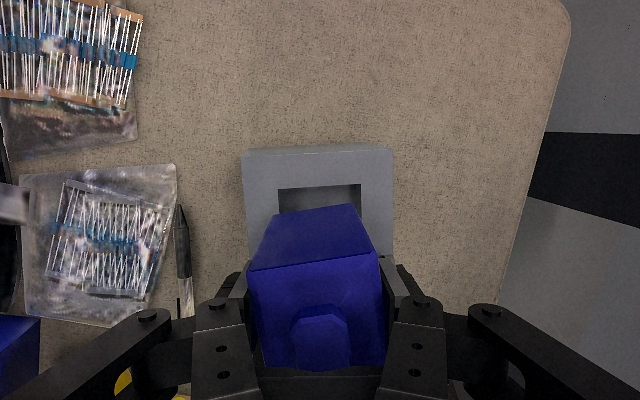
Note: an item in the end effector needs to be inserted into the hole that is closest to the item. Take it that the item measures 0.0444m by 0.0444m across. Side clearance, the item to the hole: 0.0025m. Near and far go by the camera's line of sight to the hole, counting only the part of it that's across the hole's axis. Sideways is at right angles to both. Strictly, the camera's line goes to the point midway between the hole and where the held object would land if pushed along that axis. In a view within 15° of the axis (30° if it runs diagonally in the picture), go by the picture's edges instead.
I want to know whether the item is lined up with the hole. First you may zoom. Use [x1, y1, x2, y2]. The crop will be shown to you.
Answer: [80, 80, 400, 400]
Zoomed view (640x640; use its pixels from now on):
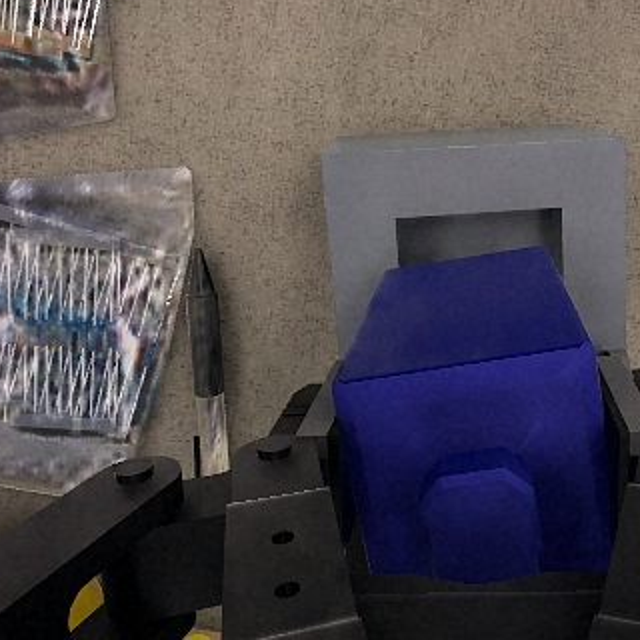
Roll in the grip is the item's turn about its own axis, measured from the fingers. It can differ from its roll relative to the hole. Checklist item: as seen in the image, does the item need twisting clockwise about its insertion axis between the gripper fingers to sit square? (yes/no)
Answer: Yes
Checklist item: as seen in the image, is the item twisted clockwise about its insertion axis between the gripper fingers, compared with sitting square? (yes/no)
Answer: No
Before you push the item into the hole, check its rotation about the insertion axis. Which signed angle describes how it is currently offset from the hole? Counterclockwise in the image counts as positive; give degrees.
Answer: +6°
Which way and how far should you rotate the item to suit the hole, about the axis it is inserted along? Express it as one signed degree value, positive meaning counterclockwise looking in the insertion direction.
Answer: -6°
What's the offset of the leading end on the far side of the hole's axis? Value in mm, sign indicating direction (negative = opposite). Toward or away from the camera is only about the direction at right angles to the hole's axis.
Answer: 3.8
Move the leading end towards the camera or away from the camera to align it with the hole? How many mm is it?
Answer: Towards, 3.8 mm
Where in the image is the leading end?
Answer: (477, 334)
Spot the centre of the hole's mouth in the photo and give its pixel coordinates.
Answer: (483, 293)
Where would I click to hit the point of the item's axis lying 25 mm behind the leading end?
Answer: (478, 369)
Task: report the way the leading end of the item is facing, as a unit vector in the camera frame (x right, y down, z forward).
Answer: [-0.01, -0.20, 0.98]
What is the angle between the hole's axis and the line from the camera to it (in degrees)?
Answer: 17 deg
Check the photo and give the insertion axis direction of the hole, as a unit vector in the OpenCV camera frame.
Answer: [-0.12, -0.20, 0.97]
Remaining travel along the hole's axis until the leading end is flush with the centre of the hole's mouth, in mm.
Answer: 20.7 mm
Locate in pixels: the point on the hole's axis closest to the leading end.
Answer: (492, 314)
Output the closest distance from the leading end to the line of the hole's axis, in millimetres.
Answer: 7.1 mm
